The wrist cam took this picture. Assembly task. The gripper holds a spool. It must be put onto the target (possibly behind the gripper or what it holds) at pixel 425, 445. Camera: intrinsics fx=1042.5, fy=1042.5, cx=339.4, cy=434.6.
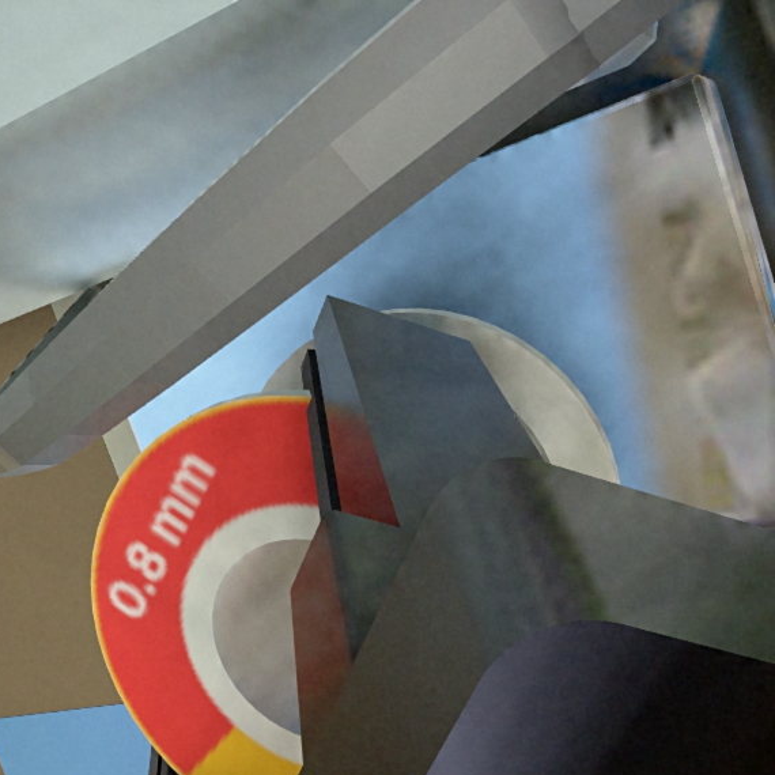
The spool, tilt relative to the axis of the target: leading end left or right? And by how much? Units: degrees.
3° left
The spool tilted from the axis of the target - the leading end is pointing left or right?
Left
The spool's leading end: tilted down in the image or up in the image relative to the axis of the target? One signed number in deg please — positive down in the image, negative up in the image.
-2
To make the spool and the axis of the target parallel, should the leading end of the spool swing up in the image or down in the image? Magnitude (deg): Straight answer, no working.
2° down
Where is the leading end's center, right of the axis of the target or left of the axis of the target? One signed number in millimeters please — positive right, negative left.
8.1
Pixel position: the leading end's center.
[422, 499]
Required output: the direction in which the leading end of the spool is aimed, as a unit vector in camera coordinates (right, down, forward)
[0.34, -0.31, 0.89]
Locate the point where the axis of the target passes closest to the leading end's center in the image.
[363, 497]
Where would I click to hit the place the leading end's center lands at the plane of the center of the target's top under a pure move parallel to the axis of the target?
[476, 446]
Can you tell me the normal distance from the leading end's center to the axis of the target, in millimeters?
8.2
